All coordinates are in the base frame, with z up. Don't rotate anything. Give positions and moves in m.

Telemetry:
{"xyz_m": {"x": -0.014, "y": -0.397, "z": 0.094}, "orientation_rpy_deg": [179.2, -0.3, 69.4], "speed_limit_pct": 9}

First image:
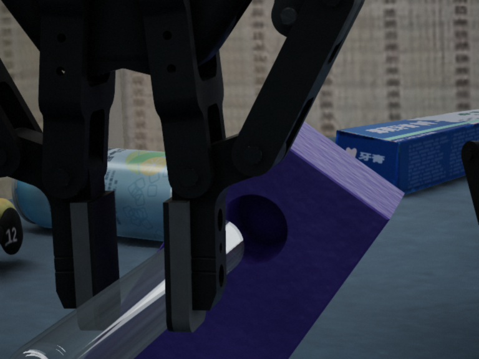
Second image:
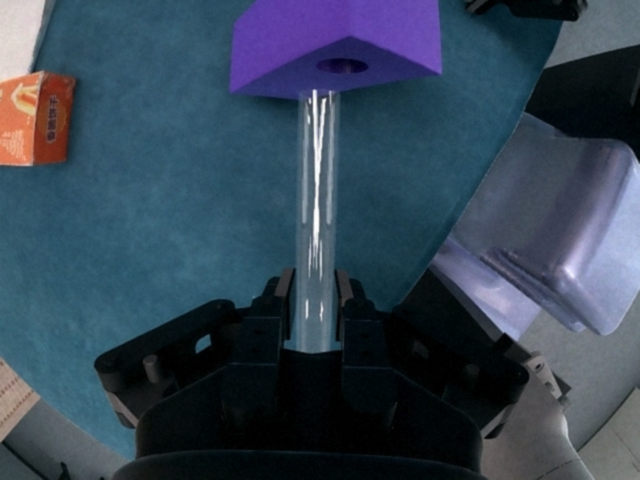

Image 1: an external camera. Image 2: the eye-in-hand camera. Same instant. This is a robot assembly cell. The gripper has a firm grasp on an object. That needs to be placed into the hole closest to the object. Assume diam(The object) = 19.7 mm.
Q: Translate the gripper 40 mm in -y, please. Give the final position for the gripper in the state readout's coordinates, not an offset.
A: {"x": -0.014, "y": -0.437, "z": 0.094}
